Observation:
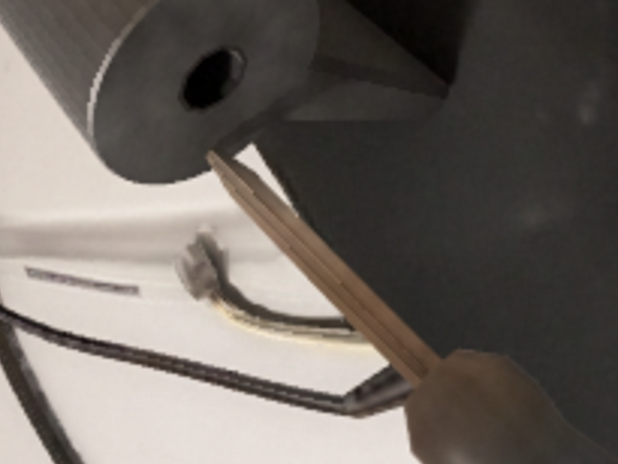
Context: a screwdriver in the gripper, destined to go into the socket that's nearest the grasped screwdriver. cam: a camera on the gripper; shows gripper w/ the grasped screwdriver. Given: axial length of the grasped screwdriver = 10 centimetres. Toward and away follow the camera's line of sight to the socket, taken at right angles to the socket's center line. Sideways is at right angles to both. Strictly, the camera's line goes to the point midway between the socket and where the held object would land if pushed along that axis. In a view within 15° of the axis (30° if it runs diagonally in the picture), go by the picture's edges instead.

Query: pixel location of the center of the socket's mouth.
(213, 79)
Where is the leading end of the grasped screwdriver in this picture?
(210, 150)
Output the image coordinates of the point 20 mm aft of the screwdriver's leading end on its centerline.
(326, 270)
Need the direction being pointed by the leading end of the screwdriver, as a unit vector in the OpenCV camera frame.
[-0.68, -0.59, 0.44]
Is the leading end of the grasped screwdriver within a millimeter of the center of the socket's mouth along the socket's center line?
yes
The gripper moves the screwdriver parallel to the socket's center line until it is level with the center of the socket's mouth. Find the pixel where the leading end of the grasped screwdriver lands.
(209, 149)
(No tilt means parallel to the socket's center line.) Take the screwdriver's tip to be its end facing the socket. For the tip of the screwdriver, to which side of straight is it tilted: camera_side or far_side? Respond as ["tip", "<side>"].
["tip", "camera_side"]
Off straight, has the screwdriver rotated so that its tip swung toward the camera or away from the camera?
Toward the camera
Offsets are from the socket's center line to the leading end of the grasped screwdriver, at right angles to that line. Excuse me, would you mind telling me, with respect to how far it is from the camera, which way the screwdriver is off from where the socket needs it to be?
Too far from the camera
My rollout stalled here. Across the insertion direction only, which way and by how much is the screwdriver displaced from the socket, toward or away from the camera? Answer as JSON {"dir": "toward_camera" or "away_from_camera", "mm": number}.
{"dir": "away_from_camera", "mm": 9.4}
